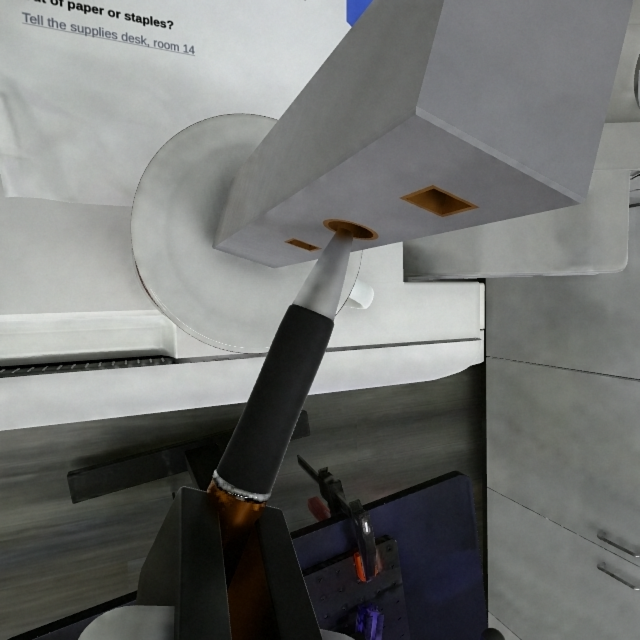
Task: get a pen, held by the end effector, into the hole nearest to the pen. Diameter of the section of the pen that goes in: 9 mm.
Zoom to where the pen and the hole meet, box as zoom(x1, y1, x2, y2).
zoom(280, 220, 450, 390)
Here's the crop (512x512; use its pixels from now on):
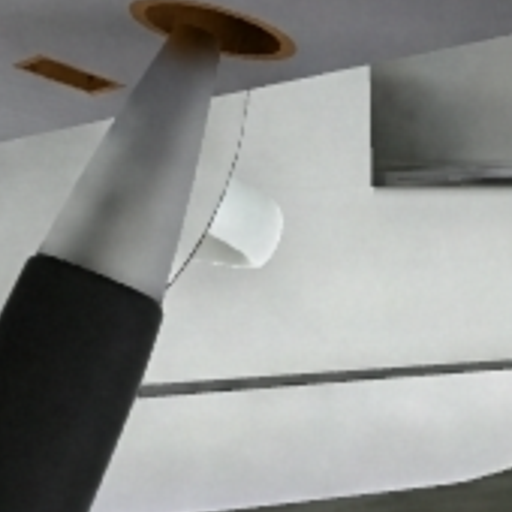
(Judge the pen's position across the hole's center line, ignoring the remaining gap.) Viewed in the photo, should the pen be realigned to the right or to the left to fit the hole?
Right
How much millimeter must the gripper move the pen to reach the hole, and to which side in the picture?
1 mm to the right
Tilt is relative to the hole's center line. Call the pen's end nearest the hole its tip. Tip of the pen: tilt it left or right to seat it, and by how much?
Left by 7°
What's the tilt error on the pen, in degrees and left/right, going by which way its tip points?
7° right
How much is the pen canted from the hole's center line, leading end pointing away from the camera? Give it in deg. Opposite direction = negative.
0
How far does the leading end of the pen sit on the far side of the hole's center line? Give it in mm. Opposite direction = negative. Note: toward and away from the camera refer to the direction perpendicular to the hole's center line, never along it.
0
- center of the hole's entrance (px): (212, 30)
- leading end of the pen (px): (199, 34)
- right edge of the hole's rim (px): (281, 48)
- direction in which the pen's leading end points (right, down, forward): [0.38, -0.92, 0.06]
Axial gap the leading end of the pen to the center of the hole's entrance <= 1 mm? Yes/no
yes
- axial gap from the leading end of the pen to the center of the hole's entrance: 0 mm
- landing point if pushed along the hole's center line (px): (200, 28)
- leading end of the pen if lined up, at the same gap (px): (210, 36)
